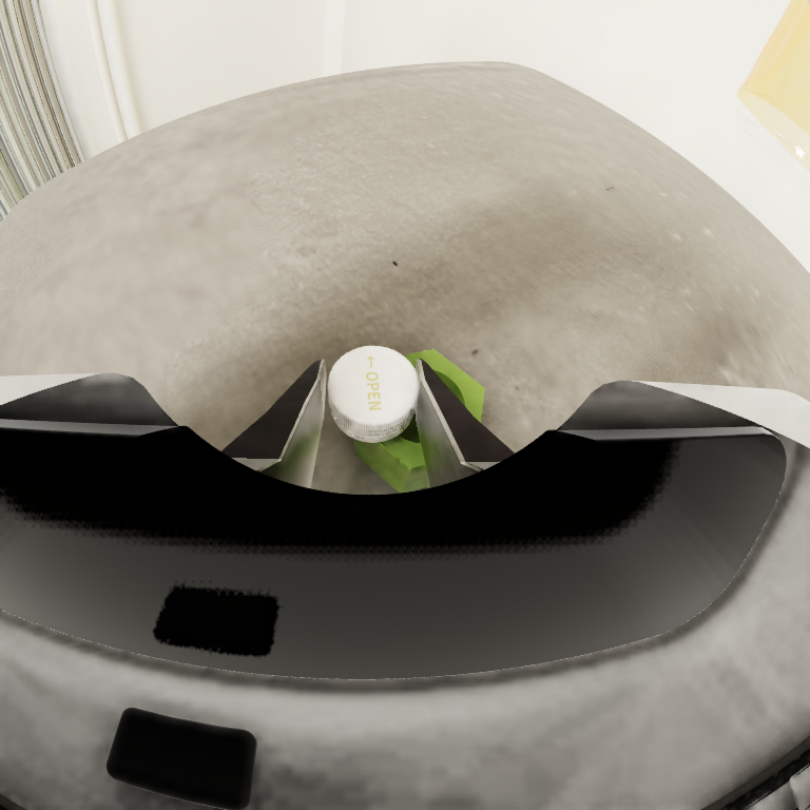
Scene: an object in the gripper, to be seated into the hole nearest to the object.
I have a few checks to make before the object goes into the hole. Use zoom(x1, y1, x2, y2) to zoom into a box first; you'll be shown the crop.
zoom(250, 270, 600, 620)
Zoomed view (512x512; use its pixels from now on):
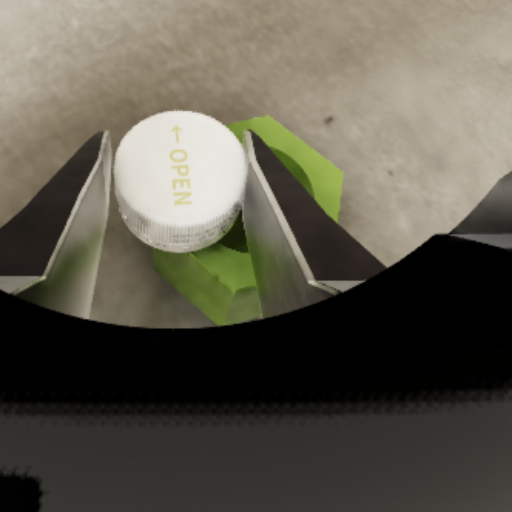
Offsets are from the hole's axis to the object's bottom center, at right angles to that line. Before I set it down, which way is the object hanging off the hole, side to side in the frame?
Left
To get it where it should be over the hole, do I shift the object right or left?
right
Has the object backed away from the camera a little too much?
No
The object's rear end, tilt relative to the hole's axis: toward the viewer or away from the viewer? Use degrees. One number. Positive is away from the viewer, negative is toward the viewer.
-1
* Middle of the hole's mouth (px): (253, 195)
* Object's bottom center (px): (179, 195)
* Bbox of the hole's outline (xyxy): [190, 142, 314, 254]
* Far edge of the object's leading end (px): (191, 143)
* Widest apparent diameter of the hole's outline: 125 px
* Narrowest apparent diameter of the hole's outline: 109 px
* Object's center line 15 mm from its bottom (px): (181, 164)
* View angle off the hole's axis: 29°
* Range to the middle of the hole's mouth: 15.1 cm
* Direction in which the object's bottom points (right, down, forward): [-0.10, 0.45, 0.89]
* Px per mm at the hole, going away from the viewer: 3.5
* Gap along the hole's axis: 2 mm
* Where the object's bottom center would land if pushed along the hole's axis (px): (178, 199)
